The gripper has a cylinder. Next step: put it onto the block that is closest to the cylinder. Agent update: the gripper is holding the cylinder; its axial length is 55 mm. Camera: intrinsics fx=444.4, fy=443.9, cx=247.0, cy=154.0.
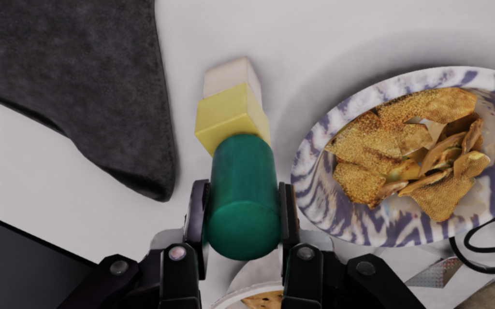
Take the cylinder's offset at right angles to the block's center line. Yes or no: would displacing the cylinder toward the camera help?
Yes
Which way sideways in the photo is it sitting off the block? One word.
right
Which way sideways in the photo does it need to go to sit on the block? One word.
left
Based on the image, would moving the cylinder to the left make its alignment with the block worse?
No
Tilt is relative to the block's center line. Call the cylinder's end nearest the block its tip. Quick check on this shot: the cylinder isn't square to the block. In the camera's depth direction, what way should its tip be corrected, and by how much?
Toward the camera, 14°
